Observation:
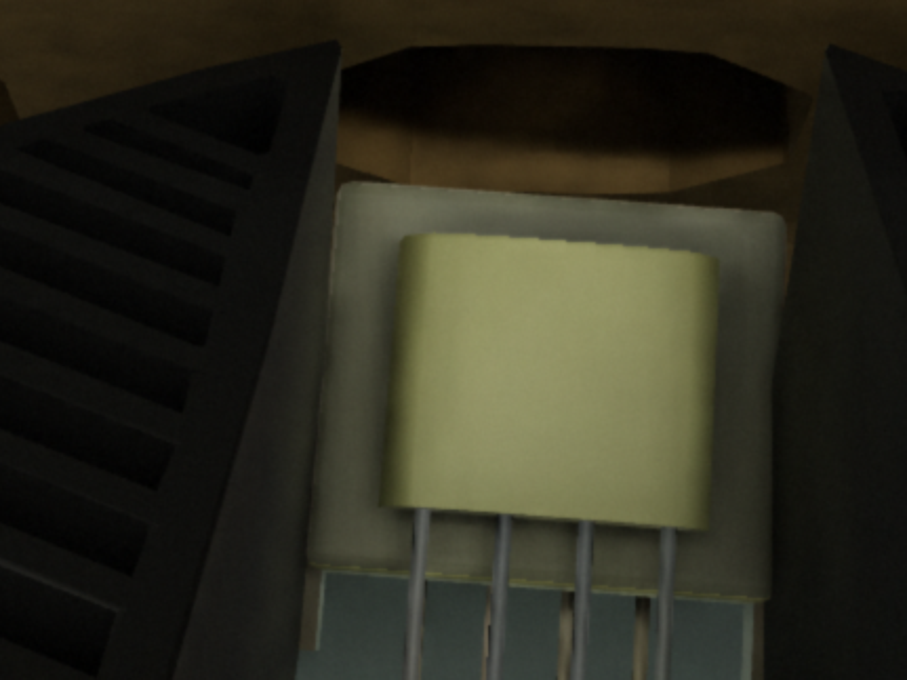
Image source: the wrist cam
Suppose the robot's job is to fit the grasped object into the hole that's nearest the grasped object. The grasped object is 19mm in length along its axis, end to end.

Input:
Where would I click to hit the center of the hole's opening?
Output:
(549, 124)

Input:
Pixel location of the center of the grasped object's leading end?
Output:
(559, 208)

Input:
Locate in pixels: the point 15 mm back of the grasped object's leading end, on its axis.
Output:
(535, 598)

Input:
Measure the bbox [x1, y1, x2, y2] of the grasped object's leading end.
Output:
[337, 177, 789, 237]

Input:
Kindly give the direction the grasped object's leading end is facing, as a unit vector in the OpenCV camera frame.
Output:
[0.07, -0.95, 0.30]

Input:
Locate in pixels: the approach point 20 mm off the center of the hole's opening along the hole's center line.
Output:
(549, 634)

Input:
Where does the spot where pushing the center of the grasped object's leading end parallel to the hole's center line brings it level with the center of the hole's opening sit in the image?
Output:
(558, 126)

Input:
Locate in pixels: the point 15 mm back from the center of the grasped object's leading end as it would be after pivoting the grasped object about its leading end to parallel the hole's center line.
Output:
(560, 592)

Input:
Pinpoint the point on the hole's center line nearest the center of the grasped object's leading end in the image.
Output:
(549, 206)

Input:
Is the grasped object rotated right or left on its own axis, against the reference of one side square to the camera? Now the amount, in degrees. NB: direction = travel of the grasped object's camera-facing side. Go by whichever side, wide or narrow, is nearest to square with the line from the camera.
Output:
right, 2 degrees

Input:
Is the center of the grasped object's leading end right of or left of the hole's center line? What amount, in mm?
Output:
right, 0.4 mm

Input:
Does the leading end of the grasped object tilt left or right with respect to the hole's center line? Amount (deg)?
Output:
right, 4 degrees

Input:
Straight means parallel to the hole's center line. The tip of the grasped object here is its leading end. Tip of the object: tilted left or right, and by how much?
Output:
Right by 4°

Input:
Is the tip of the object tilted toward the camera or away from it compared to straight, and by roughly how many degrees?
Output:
Toward the camera, 9°

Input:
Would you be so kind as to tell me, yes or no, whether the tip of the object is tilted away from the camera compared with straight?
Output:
No

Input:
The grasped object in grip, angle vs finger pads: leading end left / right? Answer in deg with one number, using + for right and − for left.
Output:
1

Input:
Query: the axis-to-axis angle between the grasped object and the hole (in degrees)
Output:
10 degrees
